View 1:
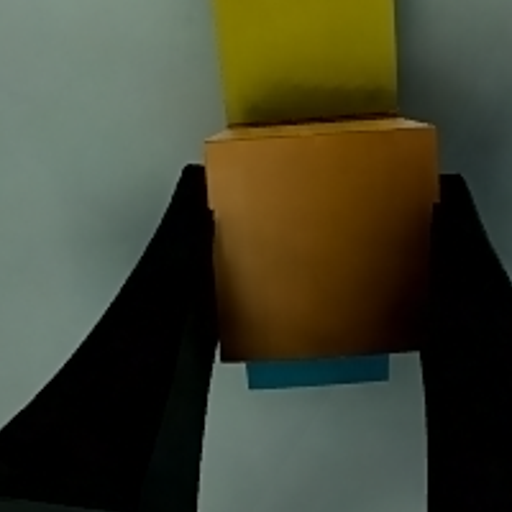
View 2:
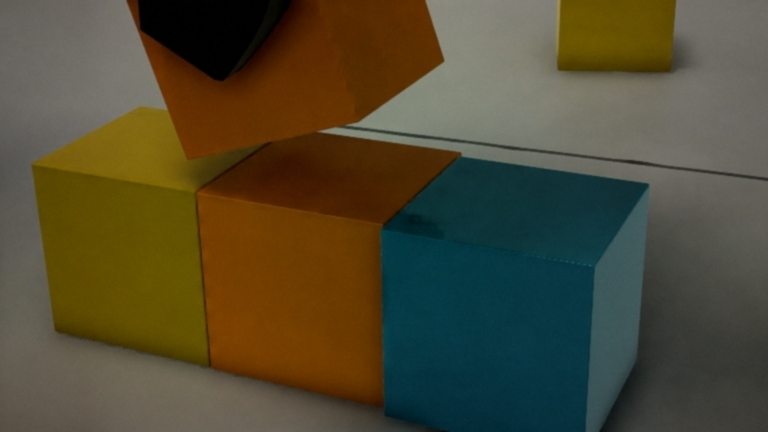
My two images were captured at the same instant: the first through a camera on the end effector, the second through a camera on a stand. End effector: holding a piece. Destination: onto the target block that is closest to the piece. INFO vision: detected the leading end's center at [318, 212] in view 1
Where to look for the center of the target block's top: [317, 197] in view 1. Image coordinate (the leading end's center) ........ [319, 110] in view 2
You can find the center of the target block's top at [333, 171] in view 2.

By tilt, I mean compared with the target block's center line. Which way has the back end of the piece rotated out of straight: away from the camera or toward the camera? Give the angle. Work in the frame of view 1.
Toward the camera, 19°
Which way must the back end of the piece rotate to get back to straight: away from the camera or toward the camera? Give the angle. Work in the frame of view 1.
Away from the camera, 19°
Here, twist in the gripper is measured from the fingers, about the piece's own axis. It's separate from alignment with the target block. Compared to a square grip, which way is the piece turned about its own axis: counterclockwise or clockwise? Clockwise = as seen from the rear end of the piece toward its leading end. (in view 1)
counterclockwise
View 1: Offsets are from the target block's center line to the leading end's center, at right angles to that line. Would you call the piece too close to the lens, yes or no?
Yes
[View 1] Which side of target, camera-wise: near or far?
Near.
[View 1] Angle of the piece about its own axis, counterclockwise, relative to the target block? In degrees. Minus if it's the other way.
-1
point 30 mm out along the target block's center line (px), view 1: [325, 262]
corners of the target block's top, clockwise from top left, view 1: [225, 125], [399, 111], [400, 261], [242, 273]
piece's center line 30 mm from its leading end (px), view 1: [324, 238]
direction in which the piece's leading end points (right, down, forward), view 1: [0.08, -0.08, 0.99]
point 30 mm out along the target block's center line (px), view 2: [328, 26]
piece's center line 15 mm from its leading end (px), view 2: [294, 38]
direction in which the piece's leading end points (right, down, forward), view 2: [0.31, 0.92, 0.25]
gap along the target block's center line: 13 mm
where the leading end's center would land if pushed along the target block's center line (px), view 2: [321, 170]
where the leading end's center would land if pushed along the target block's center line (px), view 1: [316, 187]
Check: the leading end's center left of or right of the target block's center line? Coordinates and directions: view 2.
left
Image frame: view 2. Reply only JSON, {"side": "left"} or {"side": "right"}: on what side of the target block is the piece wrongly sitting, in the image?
{"side": "left"}
